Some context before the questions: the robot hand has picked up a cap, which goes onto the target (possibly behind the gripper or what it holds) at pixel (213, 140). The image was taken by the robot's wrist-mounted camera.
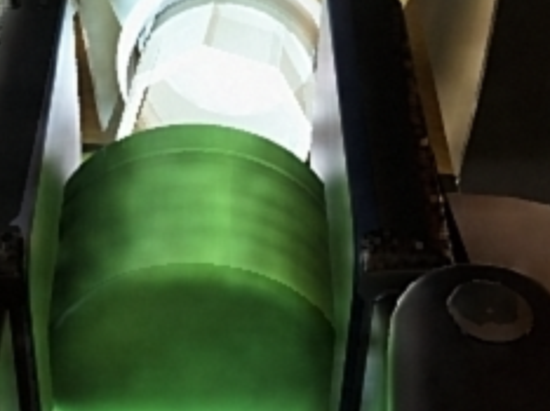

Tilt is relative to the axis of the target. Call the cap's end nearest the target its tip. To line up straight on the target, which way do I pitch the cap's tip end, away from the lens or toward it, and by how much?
Away from the lens, 12°

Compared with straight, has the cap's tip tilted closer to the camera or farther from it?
Closer to the camera.

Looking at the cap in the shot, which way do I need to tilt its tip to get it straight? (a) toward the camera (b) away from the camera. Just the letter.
b

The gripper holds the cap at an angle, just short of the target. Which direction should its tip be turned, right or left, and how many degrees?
Right, 8 degrees

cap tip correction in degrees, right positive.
8
